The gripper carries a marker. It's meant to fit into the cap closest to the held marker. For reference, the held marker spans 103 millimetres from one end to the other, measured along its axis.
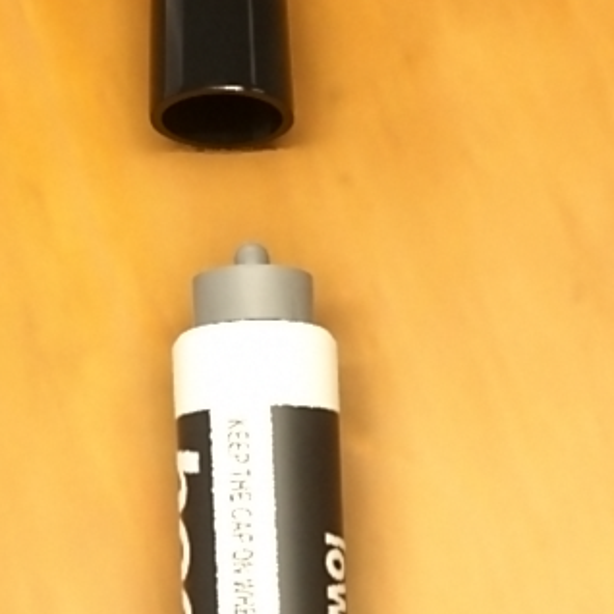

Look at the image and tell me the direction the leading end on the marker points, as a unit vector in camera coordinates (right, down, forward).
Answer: [-0.05, -1.00, 0.07]
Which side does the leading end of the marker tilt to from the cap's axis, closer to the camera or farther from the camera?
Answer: closer
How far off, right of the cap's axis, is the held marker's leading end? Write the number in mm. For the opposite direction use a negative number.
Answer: 2.8
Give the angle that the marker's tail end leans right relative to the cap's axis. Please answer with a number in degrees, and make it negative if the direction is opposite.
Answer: 1
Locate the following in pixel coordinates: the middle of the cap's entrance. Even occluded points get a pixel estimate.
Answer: (222, 119)
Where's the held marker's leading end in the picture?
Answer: (251, 242)
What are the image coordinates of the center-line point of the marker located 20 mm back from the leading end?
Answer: (258, 421)
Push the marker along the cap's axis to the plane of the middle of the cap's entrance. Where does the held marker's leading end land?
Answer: (246, 92)
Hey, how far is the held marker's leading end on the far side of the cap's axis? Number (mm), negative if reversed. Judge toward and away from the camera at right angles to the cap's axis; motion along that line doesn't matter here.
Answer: -7.4
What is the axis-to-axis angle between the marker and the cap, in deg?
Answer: 3
